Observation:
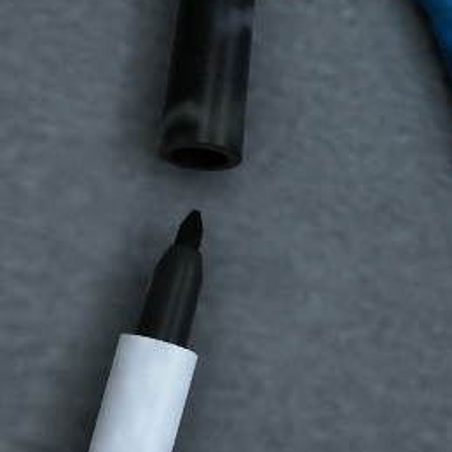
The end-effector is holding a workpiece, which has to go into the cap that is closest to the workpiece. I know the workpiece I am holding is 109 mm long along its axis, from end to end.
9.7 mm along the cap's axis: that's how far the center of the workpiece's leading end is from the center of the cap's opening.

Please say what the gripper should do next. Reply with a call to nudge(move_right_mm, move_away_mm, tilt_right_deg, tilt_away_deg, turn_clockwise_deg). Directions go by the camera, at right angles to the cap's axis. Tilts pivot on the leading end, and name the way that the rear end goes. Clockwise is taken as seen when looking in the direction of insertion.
nudge(-0.5, 1.8, 9, 3, 0)
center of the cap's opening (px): [199, 158]
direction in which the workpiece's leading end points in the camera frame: [0.25, -0.92, 0.28]
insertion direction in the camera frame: [0.10, -0.97, 0.23]
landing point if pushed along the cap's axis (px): [202, 154]
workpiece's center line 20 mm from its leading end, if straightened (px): [183, 332]
